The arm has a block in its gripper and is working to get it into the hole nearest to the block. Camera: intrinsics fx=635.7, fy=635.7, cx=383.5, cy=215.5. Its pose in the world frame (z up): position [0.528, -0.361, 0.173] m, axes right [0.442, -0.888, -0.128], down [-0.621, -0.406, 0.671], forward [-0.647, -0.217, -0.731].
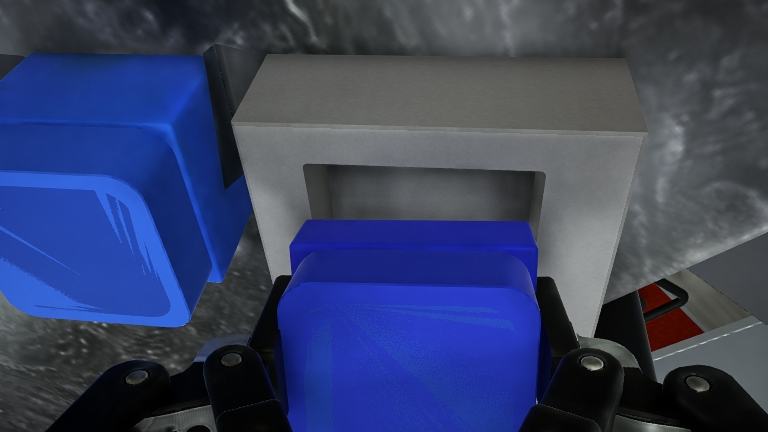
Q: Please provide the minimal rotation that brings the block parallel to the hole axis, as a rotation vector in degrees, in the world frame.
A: [9, -21, 0]
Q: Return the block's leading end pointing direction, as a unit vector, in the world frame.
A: [-0.36, -0.16, -0.92]
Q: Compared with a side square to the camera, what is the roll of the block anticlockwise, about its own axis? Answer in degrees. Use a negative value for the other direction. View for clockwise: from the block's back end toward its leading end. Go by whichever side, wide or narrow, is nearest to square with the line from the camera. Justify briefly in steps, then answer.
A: Across its leading end, its midline runs from (310, 318) to (525, 323)
Square to the camera, that would run from (310, 308) to (524, 333)
So it's rolled about 6° anticlockwise
Answer: +6
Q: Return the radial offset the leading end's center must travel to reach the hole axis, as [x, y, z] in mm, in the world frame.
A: [11.5, 5.5, 0.0]
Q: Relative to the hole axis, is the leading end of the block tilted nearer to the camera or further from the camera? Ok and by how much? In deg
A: Further, 23°
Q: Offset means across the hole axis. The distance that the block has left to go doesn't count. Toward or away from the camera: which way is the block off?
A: Away from the camera
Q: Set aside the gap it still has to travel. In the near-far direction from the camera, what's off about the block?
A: It's too far from the camera.
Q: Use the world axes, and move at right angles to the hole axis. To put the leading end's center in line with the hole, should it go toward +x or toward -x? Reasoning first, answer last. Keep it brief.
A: Move to the right ≈ -0.3 mm, along [0.41, -0.91, 0.00]
Move further from the camera ≈ -12.7 mm, along [-0.91, -0.41, 0.00]
x: -0.3 × 0.41 + -12.7 × -0.91 = 11.4 mm
Answer: +x
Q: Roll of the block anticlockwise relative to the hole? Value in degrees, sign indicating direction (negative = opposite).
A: +1
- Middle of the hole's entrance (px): (423, 253)
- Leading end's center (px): (416, 320)
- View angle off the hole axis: 46°
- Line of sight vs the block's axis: 29°
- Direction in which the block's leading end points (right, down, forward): [0.10, -0.33, 0.94]
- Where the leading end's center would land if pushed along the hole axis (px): (420, 281)
